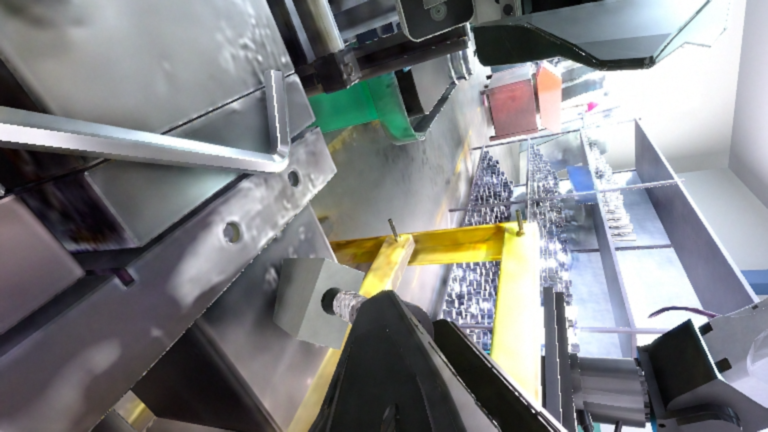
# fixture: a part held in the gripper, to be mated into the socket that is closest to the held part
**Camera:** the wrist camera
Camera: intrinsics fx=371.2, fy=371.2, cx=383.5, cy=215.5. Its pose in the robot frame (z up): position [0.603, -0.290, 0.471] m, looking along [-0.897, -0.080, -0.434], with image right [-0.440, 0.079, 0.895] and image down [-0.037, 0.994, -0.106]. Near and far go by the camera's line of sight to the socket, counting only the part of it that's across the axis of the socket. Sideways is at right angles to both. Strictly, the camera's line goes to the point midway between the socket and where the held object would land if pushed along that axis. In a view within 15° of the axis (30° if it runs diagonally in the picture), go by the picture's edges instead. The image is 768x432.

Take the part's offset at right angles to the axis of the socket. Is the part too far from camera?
No

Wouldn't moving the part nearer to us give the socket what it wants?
No

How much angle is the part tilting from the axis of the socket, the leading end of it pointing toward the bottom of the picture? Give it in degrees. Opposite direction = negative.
-4

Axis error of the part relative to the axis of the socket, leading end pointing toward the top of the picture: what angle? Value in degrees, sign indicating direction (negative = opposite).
4

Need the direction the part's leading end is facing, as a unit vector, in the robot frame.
[-0.64, -0.07, -0.77]

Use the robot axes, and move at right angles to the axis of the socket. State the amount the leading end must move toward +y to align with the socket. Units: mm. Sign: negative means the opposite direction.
1.1

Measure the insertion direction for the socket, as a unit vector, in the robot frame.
[-0.59, -0.01, -0.81]
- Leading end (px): (345,303)
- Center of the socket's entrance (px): (334,301)
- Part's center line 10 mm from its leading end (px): (355,309)
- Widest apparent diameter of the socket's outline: 29 px
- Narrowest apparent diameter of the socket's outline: 26 px
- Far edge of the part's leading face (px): (358,307)
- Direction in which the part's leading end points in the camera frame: [-0.41, 0.04, 0.91]
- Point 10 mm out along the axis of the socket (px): (343,304)
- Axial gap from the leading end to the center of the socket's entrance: 16.1 mm
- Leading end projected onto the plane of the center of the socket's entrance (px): (330,299)
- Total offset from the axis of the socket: 2.0 mm
